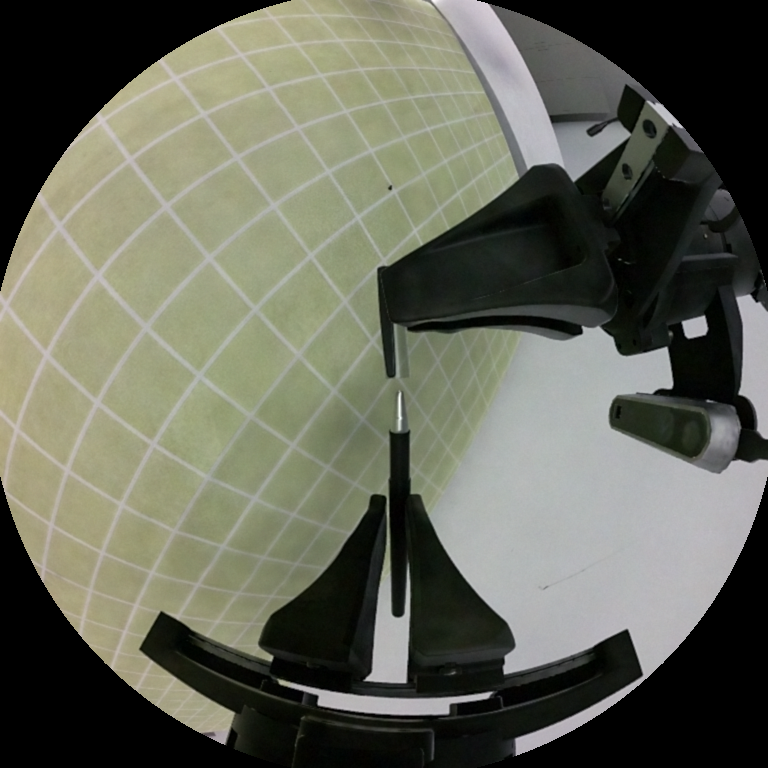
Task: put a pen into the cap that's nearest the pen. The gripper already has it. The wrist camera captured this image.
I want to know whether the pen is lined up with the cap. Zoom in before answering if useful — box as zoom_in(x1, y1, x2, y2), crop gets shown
zoom_in(340, 340, 470, 470)
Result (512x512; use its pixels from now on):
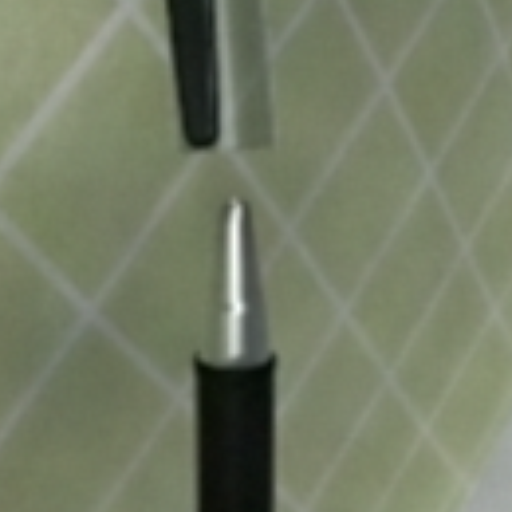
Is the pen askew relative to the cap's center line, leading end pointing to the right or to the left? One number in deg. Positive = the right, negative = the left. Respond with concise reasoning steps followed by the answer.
Leading end at [233, 201]
20 mm back along its center line: [234, 400]
If it were straight, that would be at [249, 407]
The difference has a component of 13.7 px to the left
At about 10.22 px/mm, that's 13.7 / 10.22 = 1.3 mm
Its tail end leans asin(1.3 / 20) = 4° that way, so its leading end points to the right
Final answer: 4
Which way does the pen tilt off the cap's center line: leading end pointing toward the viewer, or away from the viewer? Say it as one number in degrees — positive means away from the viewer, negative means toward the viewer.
-9
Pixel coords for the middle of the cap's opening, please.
[227, 150]
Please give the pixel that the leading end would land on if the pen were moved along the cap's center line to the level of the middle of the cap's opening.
[229, 151]
